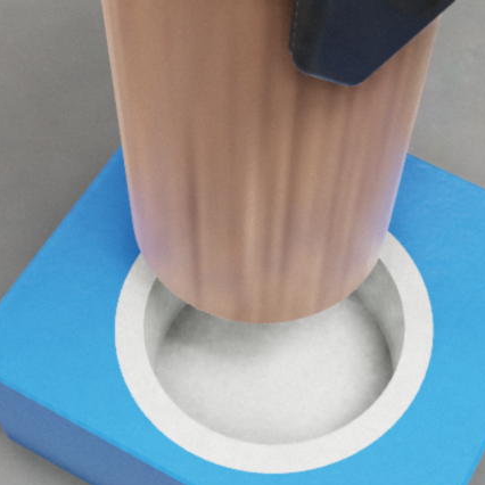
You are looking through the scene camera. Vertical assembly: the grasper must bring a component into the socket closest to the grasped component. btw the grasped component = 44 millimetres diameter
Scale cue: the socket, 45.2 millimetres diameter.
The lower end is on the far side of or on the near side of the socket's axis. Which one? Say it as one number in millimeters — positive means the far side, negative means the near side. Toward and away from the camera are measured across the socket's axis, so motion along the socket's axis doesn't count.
17.2
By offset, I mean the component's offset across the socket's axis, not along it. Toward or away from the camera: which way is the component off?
Away from the camera
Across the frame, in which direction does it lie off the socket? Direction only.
left
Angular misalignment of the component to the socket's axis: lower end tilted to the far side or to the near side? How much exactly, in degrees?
1° to the near side
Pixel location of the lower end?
(261, 212)
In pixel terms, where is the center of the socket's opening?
(274, 321)
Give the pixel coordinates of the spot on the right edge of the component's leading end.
(387, 213)
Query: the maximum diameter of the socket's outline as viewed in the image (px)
261
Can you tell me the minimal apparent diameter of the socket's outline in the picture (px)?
233
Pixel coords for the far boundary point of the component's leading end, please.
(259, 110)
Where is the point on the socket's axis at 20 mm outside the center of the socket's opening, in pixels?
(274, 264)
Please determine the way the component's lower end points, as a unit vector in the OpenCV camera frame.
[-0.07, 0.46, 0.89]
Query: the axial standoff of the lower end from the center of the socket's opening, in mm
8.0
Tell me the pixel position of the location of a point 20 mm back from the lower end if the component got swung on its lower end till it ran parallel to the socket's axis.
(259, 143)
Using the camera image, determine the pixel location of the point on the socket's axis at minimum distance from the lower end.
(274, 299)
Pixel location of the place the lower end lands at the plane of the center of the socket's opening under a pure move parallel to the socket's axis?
(261, 236)
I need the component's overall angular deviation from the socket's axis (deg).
3
